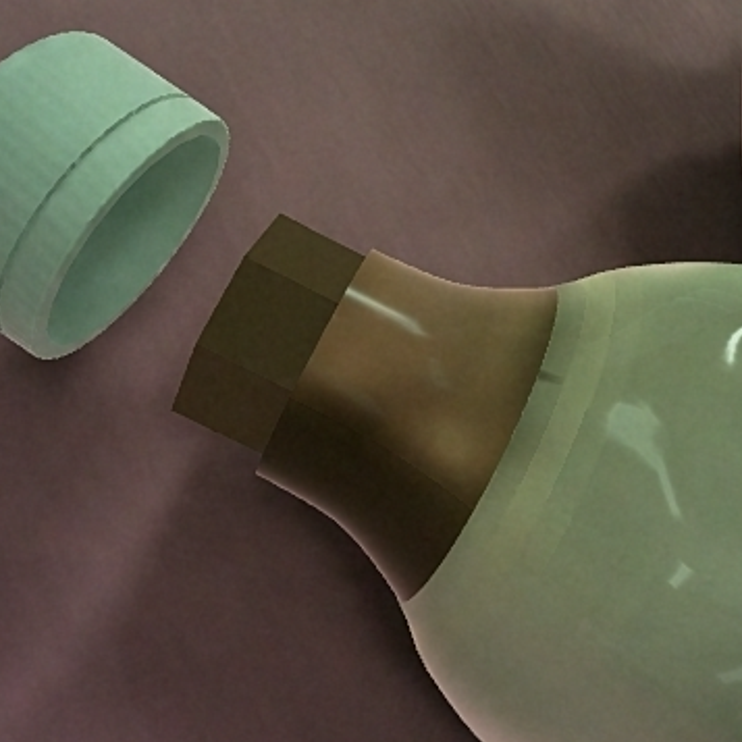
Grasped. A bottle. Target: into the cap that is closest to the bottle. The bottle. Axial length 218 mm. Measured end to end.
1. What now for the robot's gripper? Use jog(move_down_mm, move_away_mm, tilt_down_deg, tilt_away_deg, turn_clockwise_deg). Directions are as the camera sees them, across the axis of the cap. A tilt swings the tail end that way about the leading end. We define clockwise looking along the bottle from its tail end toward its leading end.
jog(-0.9, -4.5, 9, -1, 0)
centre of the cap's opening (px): (139, 241)
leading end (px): (230, 315)
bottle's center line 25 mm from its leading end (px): (430, 414)
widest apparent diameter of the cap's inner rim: 259 px
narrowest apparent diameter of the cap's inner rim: 76 px
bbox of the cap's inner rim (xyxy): [47, 135, 219, 344]
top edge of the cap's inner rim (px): (218, 140)
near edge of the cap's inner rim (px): (103, 215)
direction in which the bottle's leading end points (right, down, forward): [-0.88, -0.45, -0.11]
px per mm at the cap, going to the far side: 2.8
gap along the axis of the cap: 11.5 mm
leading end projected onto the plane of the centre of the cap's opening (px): (143, 254)
